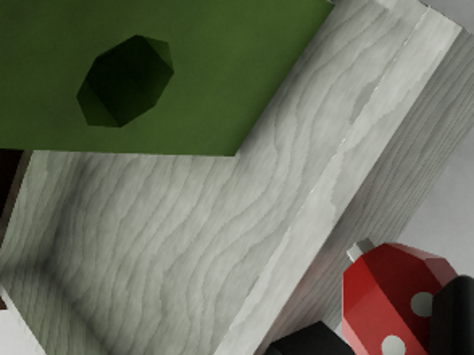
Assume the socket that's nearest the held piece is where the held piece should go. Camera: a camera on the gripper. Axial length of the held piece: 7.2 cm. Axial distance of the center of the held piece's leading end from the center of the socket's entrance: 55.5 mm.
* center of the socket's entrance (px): (127, 83)
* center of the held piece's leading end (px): (358, 246)
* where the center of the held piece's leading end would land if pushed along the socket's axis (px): (191, 76)
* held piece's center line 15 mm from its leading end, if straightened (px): (415, 299)
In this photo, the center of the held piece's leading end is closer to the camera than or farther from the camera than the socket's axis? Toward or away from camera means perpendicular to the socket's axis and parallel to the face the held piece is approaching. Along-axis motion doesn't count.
farther
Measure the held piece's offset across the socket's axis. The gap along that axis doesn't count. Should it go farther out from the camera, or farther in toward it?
Farther in toward the camera, 13 mm.
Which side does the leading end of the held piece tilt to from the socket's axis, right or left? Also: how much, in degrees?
11° right
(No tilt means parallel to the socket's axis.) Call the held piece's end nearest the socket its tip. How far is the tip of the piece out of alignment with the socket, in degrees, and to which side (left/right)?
11 degrees, right
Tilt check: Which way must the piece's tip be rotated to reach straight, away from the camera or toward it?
The tip must be rotated 6° toward the camera.
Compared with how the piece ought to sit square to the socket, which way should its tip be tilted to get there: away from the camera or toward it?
Toward it
